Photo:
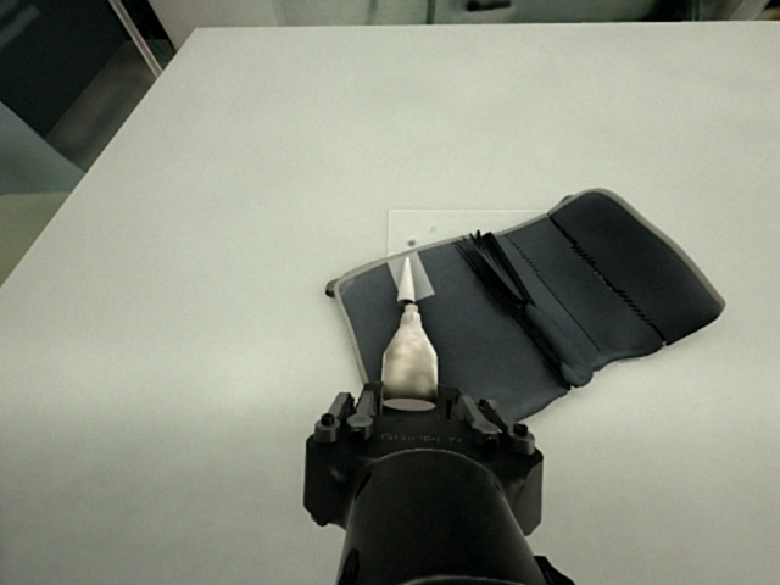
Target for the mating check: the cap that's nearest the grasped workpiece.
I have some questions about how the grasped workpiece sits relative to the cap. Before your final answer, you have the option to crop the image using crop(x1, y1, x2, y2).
crop(360, 280, 490, 410)
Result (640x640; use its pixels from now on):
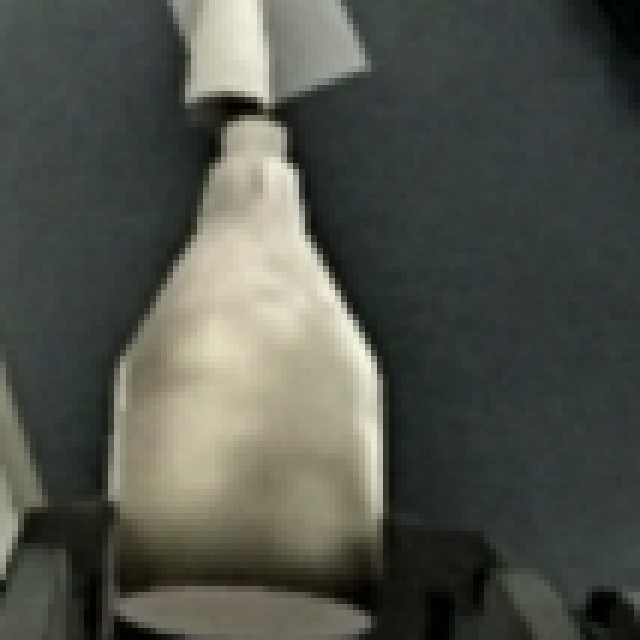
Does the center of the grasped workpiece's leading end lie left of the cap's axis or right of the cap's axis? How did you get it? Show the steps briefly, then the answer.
Leading end at (254, 133), cap at (228, 111)
Gap along the axis ≈ 1.6 mm
Pushed straight in, it lands at (254, 125)
Its miss has a component of 26.9 px right
Scale that way ≈ 5.37 px/mm
Offset = 26.9 / 5.37 = 5.0 mm
So: Right
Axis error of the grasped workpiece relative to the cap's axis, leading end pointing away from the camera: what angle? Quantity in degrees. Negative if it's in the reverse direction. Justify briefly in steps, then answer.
If it were straight, the grasped workpiece would be seen about 63° from end-on
It's seen about 59° from end-on
Its back end leans 63 - 59 = 4° toward the camera, so its leading end points away from the camera
So: +4
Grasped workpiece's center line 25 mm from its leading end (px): (251, 255)
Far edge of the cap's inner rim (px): (227, 128)
